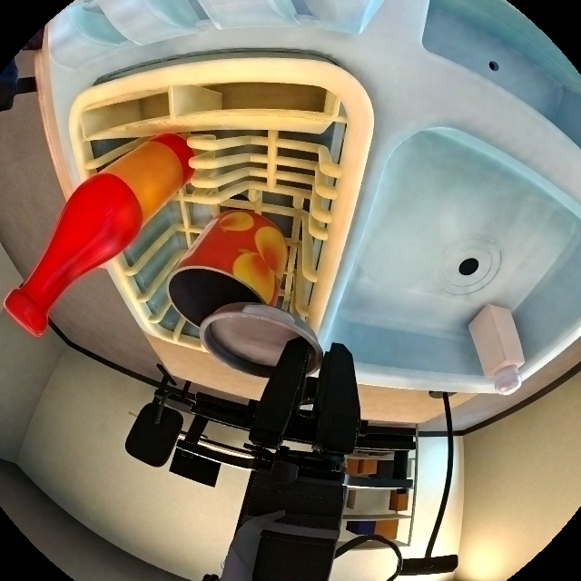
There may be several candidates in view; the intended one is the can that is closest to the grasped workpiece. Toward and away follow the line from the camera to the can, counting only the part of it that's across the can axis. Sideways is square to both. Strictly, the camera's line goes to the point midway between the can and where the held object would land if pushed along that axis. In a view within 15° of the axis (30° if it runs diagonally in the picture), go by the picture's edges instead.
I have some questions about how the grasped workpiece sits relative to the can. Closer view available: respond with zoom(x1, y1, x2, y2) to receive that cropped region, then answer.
zoom(120, 160, 460, 500)
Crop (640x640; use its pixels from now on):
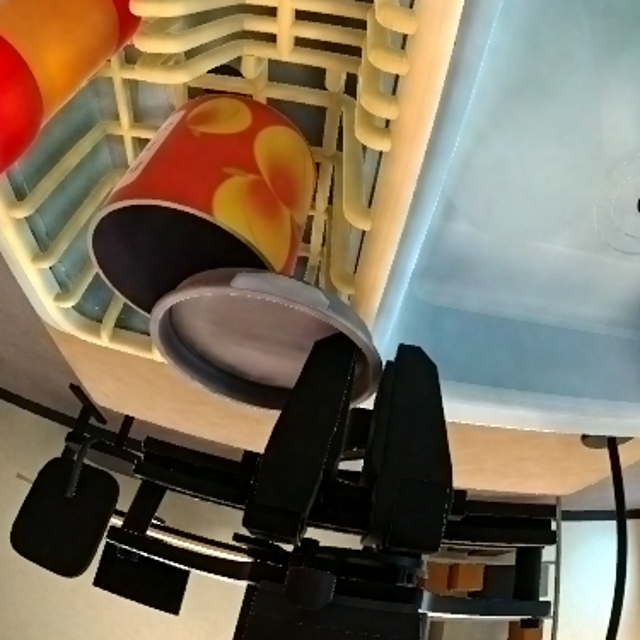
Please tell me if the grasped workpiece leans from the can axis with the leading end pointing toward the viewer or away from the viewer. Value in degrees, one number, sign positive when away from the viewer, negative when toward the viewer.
1.5
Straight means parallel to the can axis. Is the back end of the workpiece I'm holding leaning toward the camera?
Yes.
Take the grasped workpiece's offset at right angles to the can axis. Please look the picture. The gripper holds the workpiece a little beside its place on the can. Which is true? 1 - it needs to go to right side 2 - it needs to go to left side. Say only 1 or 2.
2
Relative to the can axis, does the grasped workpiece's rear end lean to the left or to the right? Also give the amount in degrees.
Right, 0.4°
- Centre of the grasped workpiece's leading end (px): (268, 337)
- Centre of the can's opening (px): (181, 279)
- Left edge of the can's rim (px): (91, 243)
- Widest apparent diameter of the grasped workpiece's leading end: 209 px
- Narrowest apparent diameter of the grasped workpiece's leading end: 111 px
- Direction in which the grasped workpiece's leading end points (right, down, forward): [0.16, -0.71, 0.69]
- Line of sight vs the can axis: 57.5°
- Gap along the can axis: 1.00 cm
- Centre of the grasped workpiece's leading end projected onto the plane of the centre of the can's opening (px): (276, 309)
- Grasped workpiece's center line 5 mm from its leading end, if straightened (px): (264, 352)
